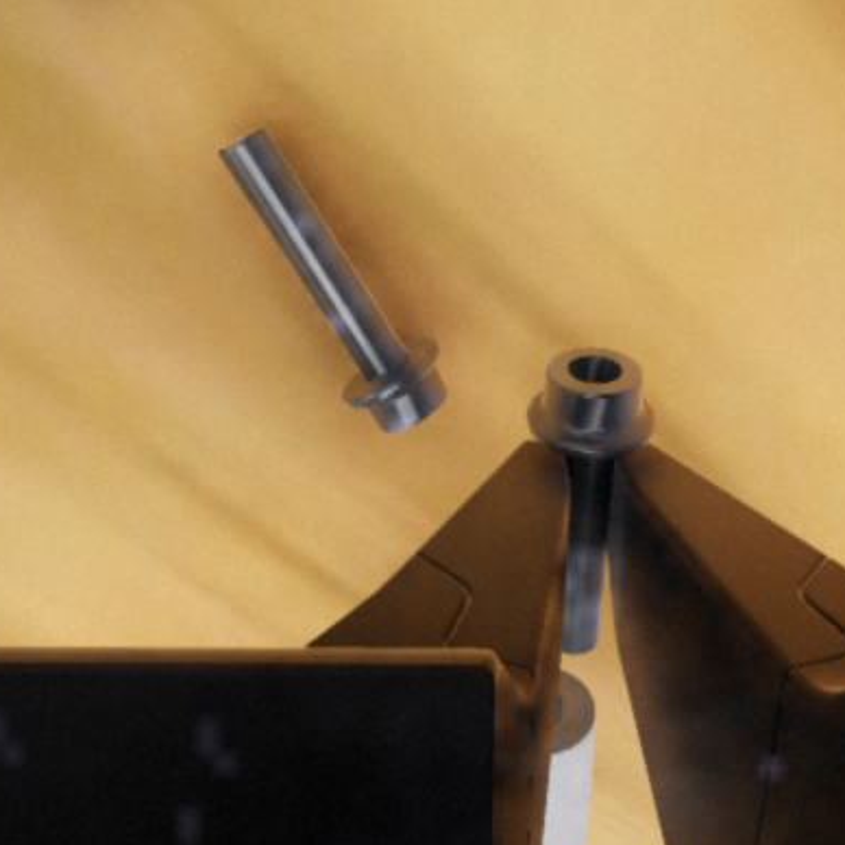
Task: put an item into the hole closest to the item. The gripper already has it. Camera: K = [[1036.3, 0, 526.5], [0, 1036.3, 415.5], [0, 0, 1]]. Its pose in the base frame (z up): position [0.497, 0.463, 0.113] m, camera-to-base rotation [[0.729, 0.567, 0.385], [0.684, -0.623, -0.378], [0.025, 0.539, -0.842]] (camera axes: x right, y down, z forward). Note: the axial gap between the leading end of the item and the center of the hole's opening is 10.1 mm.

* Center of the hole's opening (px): (537, 708)
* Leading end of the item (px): (574, 638)
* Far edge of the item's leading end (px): (574, 621)
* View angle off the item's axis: 45 degrees
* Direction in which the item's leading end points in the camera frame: [-0.03, 0.84, 0.54]
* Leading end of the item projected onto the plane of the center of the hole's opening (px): (570, 698)
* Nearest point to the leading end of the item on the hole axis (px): (539, 648)

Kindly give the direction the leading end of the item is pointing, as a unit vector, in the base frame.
[0.66, -0.75, 0.00]

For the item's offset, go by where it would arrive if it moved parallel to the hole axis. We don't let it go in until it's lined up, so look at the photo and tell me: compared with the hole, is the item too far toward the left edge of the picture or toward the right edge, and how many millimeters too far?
Toward the right edge, 4.0 mm

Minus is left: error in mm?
4.0 mm

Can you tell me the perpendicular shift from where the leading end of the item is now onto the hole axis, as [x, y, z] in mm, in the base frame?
[-3.1, -2.8, 1.5]

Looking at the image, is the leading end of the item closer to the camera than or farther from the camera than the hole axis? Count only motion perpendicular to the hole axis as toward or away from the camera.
Farther

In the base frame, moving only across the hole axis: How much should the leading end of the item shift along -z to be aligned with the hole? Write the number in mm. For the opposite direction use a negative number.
-1.5
